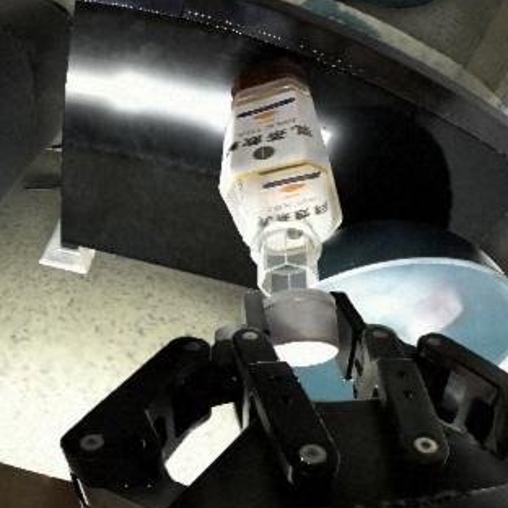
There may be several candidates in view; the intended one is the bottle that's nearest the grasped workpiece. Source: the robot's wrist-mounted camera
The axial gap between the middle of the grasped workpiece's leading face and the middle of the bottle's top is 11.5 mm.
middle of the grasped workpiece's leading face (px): [297, 304]
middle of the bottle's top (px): [288, 284]
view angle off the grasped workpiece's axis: 66 degrees
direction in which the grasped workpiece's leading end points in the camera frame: [0.01, -0.90, 0.43]
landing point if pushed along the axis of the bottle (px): [295, 283]
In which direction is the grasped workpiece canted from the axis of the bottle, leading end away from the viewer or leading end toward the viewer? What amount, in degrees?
toward, 14 degrees
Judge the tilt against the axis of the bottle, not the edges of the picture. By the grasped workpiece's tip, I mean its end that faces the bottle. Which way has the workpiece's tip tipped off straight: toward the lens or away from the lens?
Toward the lens, by 14°.
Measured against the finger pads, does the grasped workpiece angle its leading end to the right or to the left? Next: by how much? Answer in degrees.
right, 1 degree
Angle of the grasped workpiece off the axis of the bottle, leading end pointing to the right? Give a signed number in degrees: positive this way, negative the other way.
-1
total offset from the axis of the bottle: 3.3 mm
